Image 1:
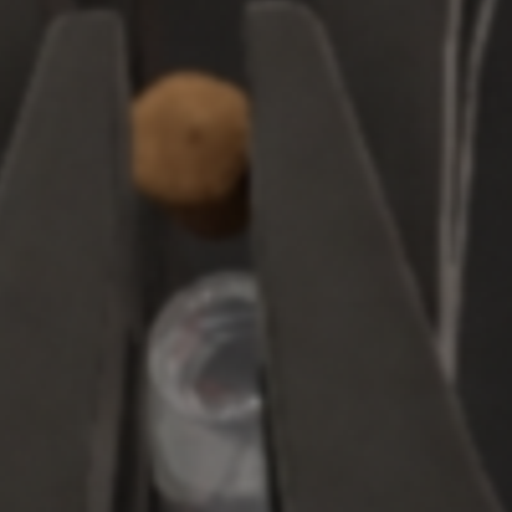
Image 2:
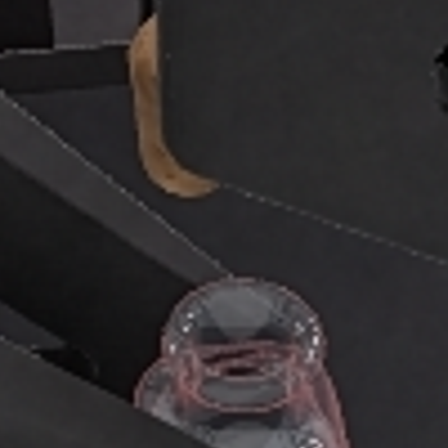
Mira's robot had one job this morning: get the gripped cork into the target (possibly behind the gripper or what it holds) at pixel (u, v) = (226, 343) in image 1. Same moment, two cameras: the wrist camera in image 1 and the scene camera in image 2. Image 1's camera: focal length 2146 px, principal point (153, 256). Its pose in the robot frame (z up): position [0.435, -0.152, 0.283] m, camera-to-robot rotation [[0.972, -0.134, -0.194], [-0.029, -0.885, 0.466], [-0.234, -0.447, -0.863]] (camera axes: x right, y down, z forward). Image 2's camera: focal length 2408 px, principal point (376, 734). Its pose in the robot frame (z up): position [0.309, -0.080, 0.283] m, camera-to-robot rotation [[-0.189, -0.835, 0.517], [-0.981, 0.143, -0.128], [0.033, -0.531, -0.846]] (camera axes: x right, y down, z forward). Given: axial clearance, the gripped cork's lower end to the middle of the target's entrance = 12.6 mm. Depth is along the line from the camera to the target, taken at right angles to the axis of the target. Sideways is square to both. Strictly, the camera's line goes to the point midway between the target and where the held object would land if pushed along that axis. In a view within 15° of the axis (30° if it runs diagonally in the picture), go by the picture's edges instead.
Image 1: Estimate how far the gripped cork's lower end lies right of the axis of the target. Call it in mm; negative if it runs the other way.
3.4

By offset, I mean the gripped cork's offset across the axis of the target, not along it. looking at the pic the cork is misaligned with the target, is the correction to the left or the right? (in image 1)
to the left

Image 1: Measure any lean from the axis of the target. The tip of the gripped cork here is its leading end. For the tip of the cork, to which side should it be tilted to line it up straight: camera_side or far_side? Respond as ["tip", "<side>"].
["tip", "camera_side"]

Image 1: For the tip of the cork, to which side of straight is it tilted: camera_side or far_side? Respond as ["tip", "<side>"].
["tip", "far_side"]

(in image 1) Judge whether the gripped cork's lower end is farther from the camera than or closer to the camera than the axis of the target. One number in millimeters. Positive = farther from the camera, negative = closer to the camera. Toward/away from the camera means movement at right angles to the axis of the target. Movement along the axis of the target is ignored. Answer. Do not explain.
2.0

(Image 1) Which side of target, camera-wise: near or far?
Far.
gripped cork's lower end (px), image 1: (221, 201)
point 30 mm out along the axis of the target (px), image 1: (103, 97)
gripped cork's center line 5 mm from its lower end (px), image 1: (203, 169)
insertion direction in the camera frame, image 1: [0.23, 0.45, 0.86]
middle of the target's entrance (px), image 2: (243, 334)
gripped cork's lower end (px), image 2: (185, 170)
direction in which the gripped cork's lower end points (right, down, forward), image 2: [-0.16, 0.54, 0.82]
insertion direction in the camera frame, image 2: [-0.03, 0.53, 0.85]
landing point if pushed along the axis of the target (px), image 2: (192, 310)
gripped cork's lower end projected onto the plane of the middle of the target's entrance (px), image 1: (263, 295)

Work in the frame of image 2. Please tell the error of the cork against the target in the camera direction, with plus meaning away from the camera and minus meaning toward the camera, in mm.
+2.1 mm

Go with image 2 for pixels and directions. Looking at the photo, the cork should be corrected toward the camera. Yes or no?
Yes
